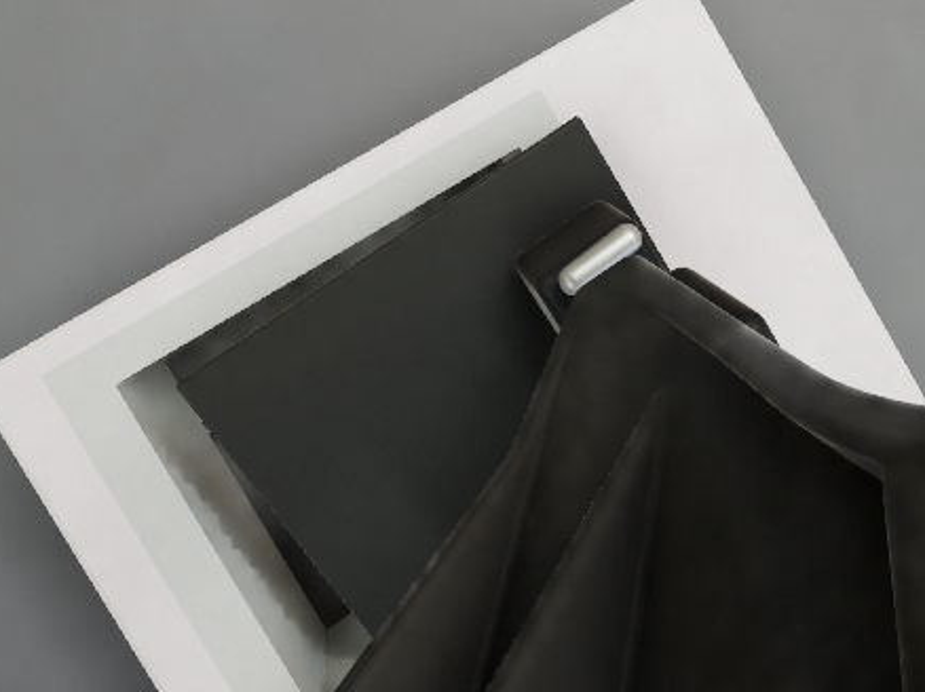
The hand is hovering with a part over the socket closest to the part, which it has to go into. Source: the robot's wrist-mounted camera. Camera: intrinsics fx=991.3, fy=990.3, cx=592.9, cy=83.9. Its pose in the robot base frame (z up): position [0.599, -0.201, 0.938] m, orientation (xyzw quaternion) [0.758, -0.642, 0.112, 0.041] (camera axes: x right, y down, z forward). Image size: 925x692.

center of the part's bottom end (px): x=486, y=389
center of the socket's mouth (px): x=423, y=421
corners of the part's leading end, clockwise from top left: x=175, y=382, x=576, y=114, x=742, y=395, x=397, y=665
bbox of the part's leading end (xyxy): [175, 114, 742, 665]
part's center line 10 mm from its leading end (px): x=501, y=415
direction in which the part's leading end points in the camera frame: [-0.33, -0.10, 0.94]

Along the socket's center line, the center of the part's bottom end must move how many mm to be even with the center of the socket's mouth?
Unclear when looking along the axis: probably 0 to 13 mm. A side view would help.
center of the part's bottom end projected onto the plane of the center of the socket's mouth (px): x=481, y=379

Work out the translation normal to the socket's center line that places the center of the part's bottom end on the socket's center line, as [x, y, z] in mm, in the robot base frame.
[-7.7, 8.5, 0.0]

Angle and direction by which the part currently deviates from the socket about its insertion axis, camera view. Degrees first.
3.2° counterclockwise

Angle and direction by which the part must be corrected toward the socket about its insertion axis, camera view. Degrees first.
3.2° clockwise

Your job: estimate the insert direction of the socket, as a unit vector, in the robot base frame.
[0.00, 0.00, -1.00]

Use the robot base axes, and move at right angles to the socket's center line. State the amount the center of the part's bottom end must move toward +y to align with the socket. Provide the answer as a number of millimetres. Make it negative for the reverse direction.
8.5

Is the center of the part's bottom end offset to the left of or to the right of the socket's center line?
right

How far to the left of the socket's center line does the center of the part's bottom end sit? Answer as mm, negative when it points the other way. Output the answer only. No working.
-9.6

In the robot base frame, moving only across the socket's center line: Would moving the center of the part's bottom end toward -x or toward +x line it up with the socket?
-x

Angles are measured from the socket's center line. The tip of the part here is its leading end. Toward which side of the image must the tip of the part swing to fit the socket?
Right

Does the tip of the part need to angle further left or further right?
Further right

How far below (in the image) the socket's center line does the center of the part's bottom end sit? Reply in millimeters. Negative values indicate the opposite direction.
-6.3

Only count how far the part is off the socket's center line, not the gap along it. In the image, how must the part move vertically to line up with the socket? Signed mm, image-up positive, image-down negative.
-6.3 mm

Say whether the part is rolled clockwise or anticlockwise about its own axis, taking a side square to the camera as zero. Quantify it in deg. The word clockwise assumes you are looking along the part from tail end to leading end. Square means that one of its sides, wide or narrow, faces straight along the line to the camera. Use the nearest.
3.5 degrees anticlockwise

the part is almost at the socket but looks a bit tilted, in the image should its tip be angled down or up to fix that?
its tip should be angled down.

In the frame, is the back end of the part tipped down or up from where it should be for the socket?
down
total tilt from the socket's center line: 12.3 degrees
